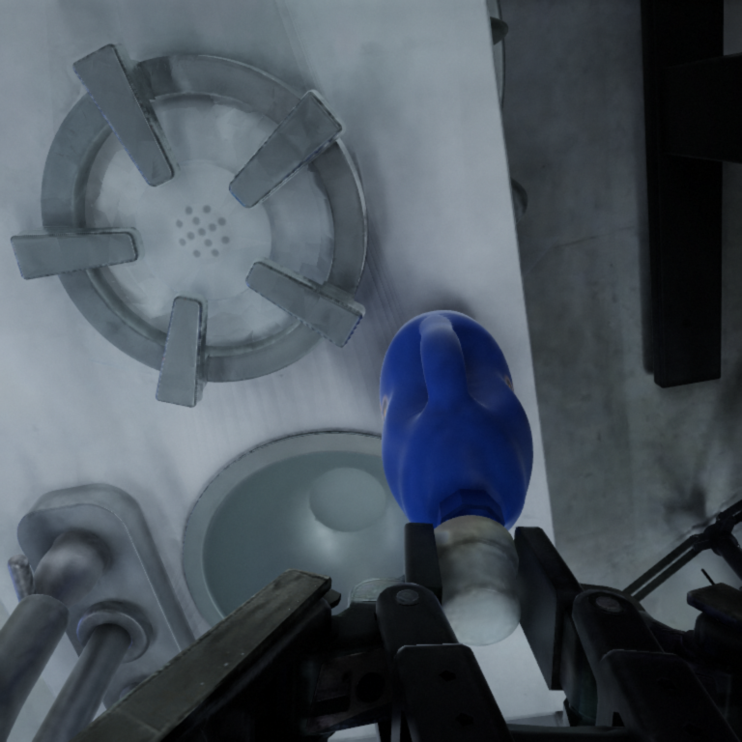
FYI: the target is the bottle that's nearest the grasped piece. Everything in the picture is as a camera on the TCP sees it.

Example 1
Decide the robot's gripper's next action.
Shift the grasped piece 1.8 mm right and 3.8 mm away from the camera. Then slide it straight on.

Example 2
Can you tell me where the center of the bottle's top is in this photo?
(471, 531)

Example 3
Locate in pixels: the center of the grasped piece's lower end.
(468, 551)

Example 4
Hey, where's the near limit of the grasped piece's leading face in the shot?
(461, 514)

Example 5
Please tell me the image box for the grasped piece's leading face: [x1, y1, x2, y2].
[422, 513, 515, 587]

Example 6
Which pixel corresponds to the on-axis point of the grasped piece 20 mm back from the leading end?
(478, 606)

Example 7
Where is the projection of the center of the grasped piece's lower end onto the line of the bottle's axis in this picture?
(477, 561)

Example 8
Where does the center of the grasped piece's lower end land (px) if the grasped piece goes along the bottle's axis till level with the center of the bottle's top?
(463, 522)
